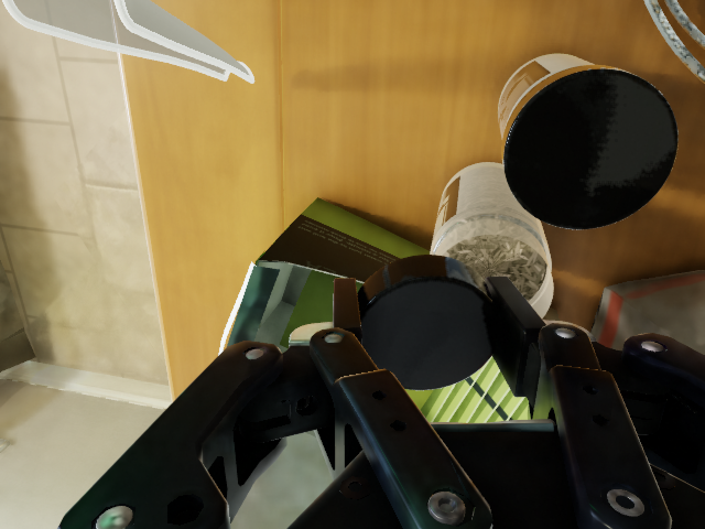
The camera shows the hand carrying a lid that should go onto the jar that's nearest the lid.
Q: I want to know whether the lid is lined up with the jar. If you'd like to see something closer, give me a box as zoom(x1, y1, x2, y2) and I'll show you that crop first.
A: zoom(295, 119, 705, 529)
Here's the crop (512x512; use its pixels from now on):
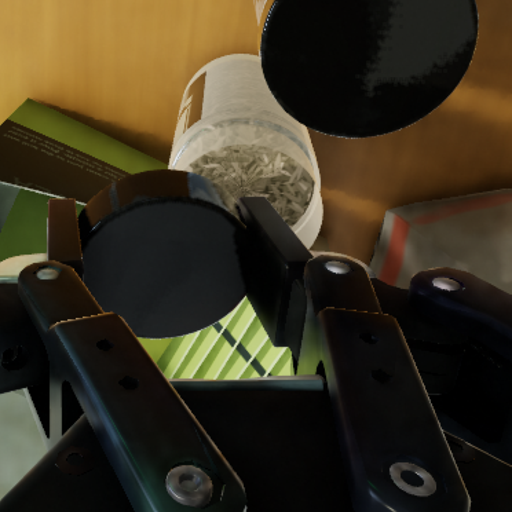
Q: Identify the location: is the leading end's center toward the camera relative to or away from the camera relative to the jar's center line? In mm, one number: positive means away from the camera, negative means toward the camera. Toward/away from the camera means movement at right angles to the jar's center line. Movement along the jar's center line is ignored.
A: 5
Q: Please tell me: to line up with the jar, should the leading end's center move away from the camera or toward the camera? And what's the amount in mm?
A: toward, 5 mm
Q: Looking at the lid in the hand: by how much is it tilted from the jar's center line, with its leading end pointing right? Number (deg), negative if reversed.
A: -13
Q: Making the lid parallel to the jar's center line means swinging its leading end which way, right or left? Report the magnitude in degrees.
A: right, 13°
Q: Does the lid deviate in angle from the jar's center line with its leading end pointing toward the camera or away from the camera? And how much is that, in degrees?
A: toward, 8°
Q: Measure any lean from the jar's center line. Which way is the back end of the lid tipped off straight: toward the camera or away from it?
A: The back end is tipped away from the camera.
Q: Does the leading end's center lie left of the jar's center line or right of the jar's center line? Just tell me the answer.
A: left
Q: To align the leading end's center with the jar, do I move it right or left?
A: right
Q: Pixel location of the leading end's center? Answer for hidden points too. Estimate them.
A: [157, 242]
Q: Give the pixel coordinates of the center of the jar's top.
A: [241, 189]
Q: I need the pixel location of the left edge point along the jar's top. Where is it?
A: [166, 184]
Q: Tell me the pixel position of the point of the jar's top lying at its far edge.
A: [235, 253]
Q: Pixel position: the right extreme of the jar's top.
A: [320, 195]
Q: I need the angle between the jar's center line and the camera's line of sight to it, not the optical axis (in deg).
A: 26°
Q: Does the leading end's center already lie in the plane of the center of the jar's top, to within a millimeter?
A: no
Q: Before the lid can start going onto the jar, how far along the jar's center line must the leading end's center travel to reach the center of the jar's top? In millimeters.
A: 24 mm
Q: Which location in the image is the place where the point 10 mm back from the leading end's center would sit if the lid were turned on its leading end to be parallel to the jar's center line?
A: [153, 263]
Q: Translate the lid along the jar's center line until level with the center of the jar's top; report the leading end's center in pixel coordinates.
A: [165, 200]
